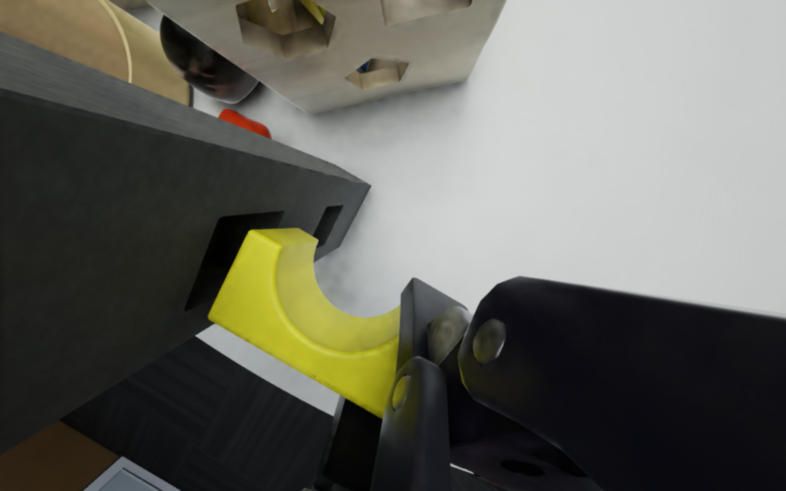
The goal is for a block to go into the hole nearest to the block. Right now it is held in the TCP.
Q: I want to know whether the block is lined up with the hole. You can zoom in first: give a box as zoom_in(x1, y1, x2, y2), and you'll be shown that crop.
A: zoom_in(120, 140, 470, 490)
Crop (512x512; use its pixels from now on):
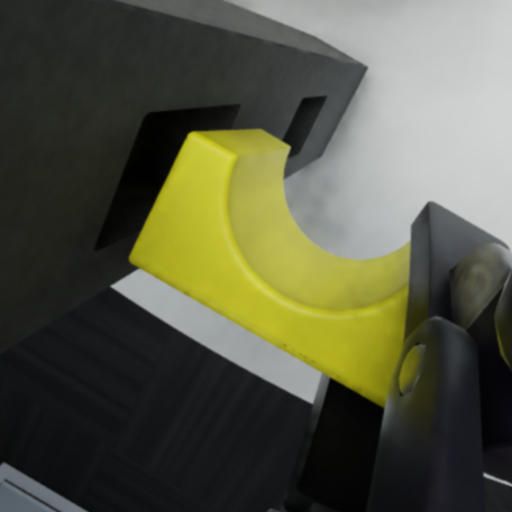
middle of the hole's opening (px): (178, 168)
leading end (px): (202, 184)
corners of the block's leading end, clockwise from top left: (187, 128), (261, 127), (212, 221), (120, 264)
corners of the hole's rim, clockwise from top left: (146, 112), (243, 103), (198, 203), (88, 257)
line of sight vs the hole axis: 65°
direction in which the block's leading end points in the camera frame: [-0.87, -0.49, 0.01]
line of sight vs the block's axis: 68°
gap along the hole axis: 6.4 mm
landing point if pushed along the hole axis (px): (178, 170)
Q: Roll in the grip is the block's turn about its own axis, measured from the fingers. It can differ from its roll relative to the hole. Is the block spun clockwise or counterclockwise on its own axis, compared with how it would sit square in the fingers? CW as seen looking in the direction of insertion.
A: clockwise
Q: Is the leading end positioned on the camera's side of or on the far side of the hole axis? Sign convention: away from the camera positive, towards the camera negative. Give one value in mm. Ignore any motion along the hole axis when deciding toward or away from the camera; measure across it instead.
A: +0.4
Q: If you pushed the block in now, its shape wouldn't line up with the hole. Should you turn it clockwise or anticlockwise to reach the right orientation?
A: Turn it anticlockwise.
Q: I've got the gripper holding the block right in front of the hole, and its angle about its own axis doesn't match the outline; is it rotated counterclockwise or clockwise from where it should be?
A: It's rotated 6° clockwise from where it should be.
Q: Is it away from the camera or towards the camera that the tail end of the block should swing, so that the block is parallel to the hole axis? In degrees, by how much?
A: away, 1°
